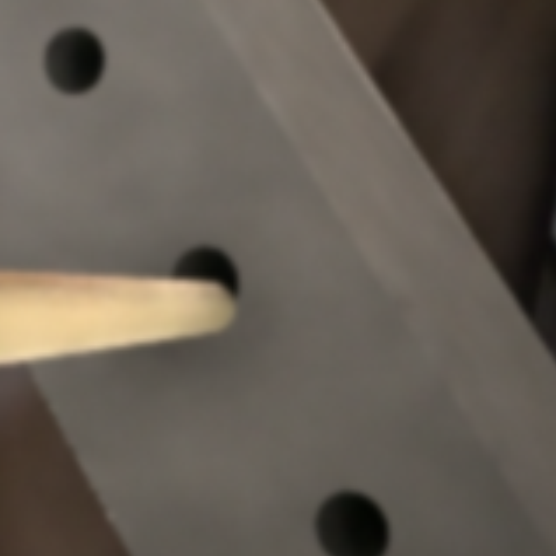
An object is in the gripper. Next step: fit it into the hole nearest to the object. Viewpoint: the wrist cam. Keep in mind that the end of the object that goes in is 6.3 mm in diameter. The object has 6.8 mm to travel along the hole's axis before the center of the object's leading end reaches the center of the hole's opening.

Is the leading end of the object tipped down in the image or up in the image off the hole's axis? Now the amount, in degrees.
2° down

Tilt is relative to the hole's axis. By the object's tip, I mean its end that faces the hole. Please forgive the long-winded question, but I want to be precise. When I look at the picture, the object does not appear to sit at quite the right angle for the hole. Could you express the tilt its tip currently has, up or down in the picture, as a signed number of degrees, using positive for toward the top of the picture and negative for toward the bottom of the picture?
-2°

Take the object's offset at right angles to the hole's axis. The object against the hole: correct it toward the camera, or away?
away

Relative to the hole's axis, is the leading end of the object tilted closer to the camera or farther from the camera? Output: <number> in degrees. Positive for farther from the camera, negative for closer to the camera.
6

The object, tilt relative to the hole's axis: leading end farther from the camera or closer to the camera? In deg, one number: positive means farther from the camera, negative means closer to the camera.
6

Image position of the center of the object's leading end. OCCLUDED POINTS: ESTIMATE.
(217, 306)

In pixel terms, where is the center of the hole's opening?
(205, 282)

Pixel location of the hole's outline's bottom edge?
(211, 318)

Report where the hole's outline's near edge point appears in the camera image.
(238, 277)

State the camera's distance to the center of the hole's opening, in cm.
21.5 cm

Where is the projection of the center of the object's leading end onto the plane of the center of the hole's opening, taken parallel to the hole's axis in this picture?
(240, 302)
